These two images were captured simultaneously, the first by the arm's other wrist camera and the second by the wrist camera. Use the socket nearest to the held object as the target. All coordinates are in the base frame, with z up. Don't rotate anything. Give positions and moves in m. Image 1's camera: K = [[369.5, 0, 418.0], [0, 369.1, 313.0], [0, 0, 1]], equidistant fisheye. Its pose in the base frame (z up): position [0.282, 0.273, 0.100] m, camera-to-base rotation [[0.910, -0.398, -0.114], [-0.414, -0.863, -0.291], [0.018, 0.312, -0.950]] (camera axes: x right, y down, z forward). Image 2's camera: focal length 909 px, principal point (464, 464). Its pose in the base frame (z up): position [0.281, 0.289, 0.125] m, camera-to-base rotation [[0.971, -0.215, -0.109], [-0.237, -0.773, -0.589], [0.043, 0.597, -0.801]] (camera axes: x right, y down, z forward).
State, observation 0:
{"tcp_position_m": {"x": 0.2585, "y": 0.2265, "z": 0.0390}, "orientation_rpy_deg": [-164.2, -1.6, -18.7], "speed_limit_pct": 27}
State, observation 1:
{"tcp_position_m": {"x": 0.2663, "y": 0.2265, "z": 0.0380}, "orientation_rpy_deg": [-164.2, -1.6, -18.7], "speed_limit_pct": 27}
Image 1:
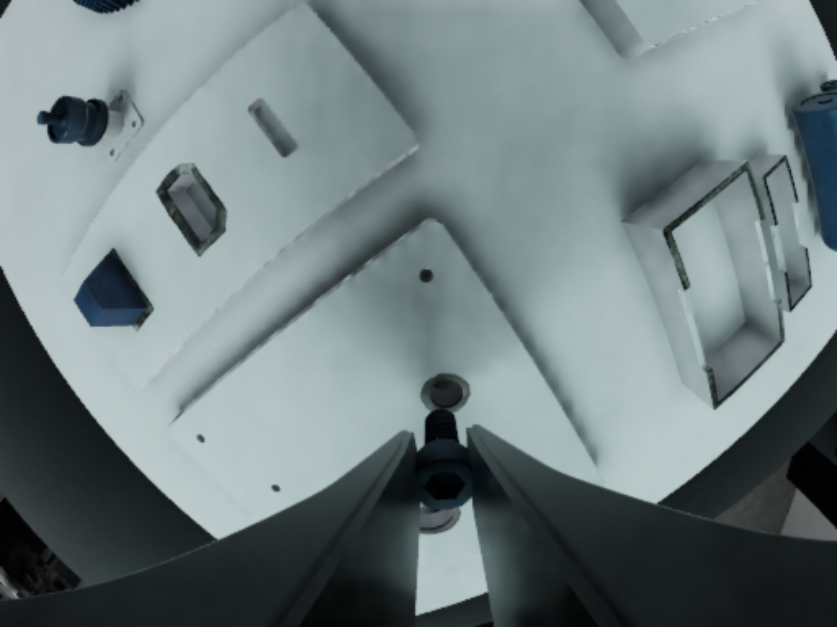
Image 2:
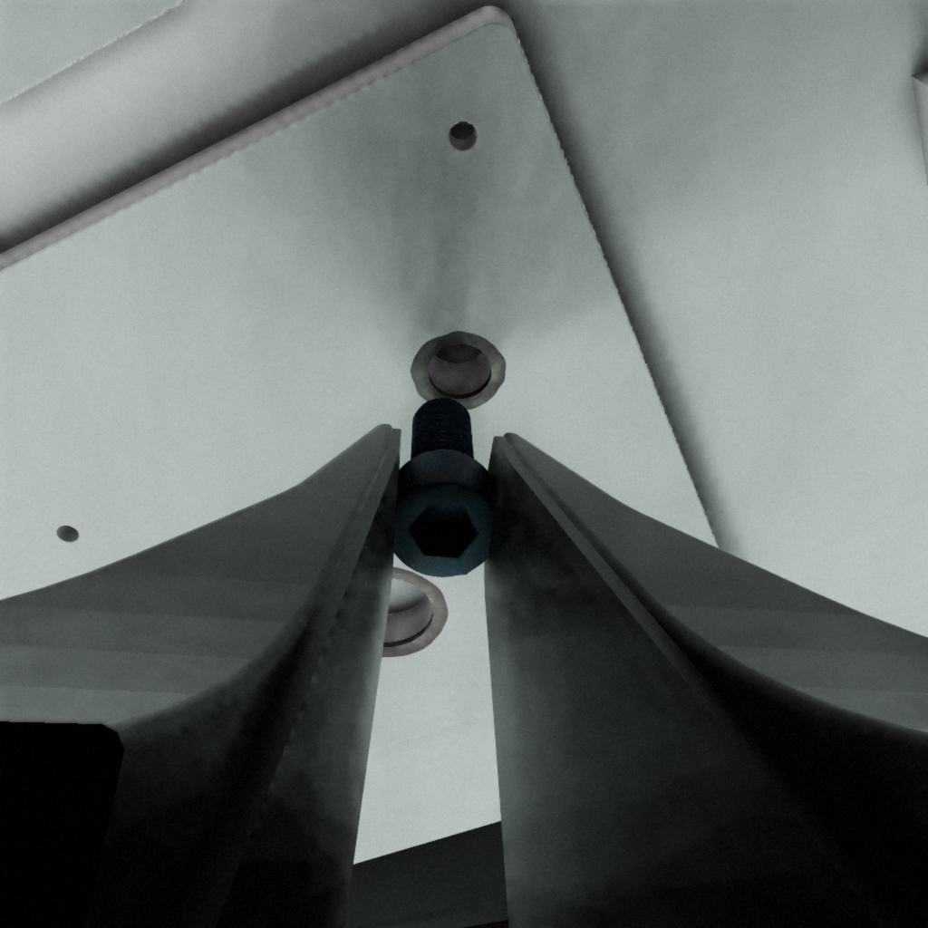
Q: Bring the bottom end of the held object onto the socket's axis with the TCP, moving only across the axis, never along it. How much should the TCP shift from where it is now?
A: {"x": 0.0037, "y": 0.0037, "z": 0.0000}
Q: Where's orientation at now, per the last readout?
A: [-164.2, -1.6, -18.7]
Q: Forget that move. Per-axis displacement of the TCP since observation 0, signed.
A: {"x": 0.0078, "y": 0.0000, "z": -0.0010}
